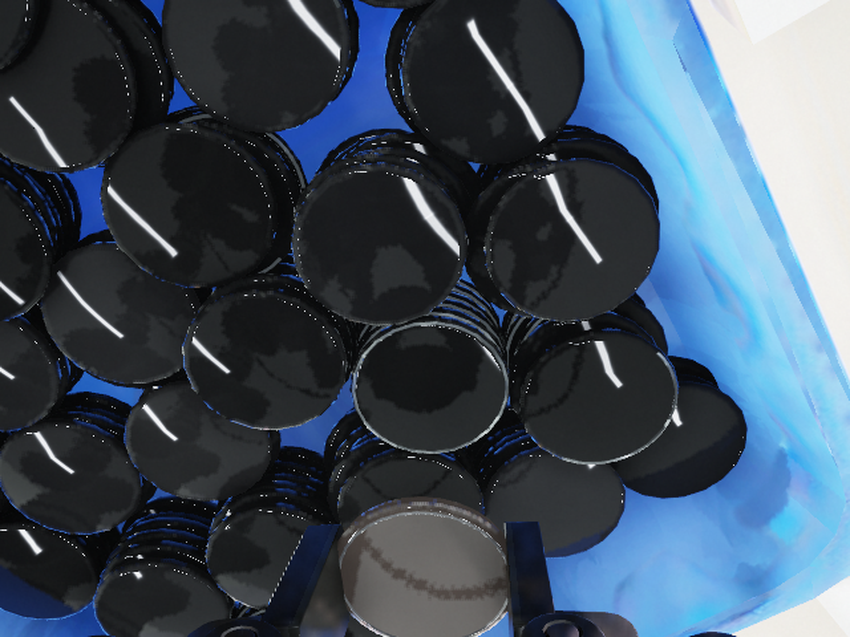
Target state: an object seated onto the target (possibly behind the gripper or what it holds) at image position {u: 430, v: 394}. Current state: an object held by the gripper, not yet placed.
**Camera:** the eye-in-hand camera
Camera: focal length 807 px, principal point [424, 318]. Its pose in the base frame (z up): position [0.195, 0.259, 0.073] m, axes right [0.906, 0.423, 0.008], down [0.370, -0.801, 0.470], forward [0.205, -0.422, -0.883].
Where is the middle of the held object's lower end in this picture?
[425, 568]
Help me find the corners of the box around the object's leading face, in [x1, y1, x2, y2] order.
[334, 495, 517, 635]
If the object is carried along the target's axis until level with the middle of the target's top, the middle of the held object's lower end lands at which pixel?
[424, 455]
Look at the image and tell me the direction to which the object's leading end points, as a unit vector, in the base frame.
[0.08, 0.01, -1.00]
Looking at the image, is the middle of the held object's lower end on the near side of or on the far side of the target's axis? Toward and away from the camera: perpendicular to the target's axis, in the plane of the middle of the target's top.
far side
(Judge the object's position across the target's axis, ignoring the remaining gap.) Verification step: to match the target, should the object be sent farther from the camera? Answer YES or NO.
NO
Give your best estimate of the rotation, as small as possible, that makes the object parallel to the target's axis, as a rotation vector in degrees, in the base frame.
[0, 5, 0]
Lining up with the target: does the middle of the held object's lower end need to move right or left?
right
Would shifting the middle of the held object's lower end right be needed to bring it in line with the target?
yes
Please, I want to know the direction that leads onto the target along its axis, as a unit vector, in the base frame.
[0.00, 0.00, -1.00]
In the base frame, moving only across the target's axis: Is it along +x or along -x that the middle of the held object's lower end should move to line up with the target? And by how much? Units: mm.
-x, 6.1 mm
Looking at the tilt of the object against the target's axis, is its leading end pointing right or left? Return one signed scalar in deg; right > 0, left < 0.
4
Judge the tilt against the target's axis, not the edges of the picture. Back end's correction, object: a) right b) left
a
